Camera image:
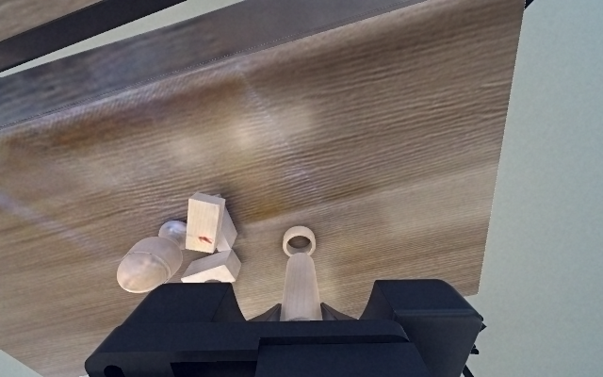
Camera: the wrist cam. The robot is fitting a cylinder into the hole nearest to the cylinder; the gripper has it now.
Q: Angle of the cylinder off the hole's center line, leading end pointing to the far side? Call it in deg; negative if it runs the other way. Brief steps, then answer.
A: If it were straight, the cylinder would be seen about 45° from end-on
It's seen about 28° from end-on
Its rear end leans 45 - 28 = 17° to the near side, so its leading end points to the far side
So: 17

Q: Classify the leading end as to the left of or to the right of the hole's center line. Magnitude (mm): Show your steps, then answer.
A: Leading end at (300, 265), hole at (299, 246)
Gap along the axis ≈ 32.1 mm
Pushed straight in, it lands at (299, 246)
Its miss has a component of 0.4 px right
Scale that way ≈ 0.79 px/mm
Offset = 0.4 / 0.79 = 0.5 mm
So: right, 0.5 mm
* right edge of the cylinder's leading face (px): (314, 265)
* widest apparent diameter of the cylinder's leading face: 27 px
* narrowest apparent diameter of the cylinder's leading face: 26 px
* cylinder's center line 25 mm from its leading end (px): (300, 278)
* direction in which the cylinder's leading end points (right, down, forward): [-0.01, -0.10, 1.00]
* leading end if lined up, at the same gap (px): (300, 265)
